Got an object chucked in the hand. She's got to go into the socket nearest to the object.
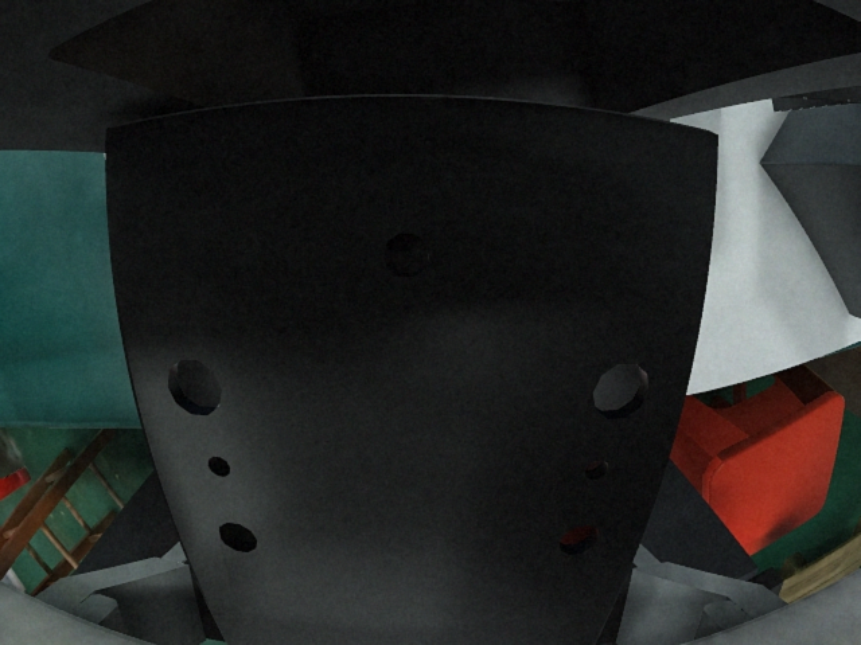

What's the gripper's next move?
Tilt the object's tail end 7° right, pivoting on its leading end. Move the object 11 mm right and 14 mm toward the camera. Then push it straight in.

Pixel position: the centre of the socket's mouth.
(481, 87)

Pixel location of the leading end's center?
(412, 141)

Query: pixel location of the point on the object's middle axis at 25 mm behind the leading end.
(410, 287)

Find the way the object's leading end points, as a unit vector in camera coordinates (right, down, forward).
[0.02, -0.96, -0.28]

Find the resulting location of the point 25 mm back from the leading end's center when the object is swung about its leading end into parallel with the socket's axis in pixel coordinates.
(428, 286)

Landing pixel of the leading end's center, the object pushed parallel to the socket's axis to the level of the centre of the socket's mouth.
(409, 112)

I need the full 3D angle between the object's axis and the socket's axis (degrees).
7
